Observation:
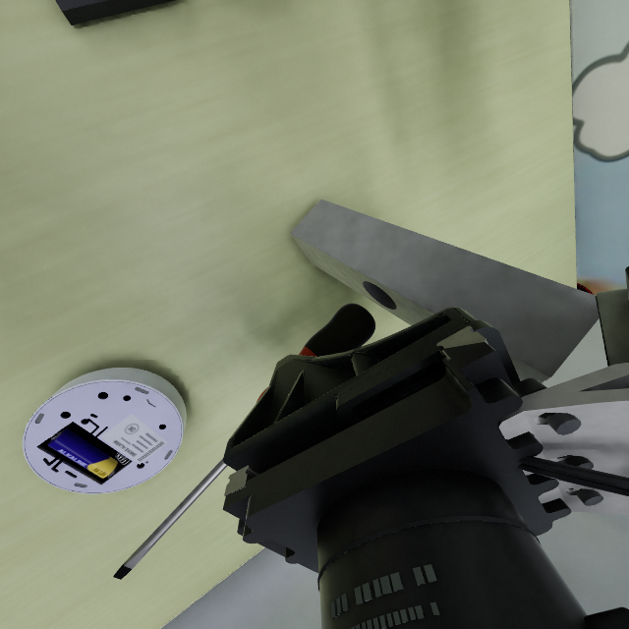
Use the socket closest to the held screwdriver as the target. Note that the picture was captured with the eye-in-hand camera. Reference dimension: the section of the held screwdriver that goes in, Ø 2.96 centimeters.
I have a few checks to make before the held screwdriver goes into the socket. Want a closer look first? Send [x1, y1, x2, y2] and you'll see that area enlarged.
[320, 230, 440, 350]
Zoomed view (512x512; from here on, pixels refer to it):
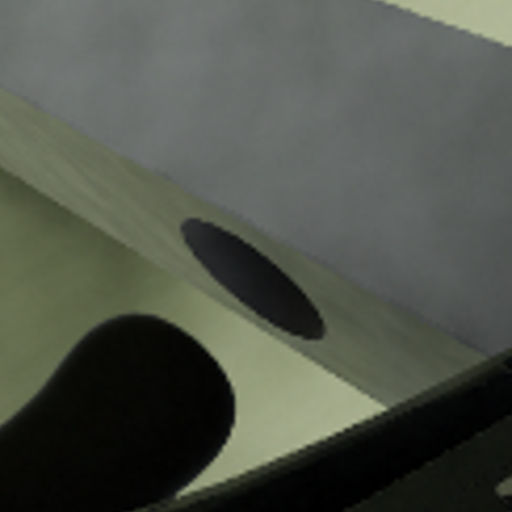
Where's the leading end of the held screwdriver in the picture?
(189, 353)
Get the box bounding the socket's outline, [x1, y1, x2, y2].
[181, 218, 325, 340]
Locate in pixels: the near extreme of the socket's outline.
(269, 259)
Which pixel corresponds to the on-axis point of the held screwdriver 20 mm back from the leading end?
(110, 436)
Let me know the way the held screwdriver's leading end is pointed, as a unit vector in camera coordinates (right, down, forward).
[0.69, -0.69, 0.23]
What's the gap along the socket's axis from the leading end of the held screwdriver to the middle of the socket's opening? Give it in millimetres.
16.3 mm
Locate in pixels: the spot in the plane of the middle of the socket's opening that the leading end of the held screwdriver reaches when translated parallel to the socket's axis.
(252, 281)
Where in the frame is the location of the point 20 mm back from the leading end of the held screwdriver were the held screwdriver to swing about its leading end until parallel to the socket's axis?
(110, 441)
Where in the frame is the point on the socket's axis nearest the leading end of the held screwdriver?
(187, 351)
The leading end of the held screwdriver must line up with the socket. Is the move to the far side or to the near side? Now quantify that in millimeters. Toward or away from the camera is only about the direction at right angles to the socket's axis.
Hard to tell from this view: probably between 4.0 mm to the near side and 7.0 mm to the far side. I'd look again from closer, or from another side.
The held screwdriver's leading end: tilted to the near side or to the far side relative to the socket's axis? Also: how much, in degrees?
10.4° to the far side
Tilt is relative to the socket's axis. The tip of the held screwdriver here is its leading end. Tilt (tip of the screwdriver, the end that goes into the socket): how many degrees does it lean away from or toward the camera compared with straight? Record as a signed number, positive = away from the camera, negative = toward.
10.4°
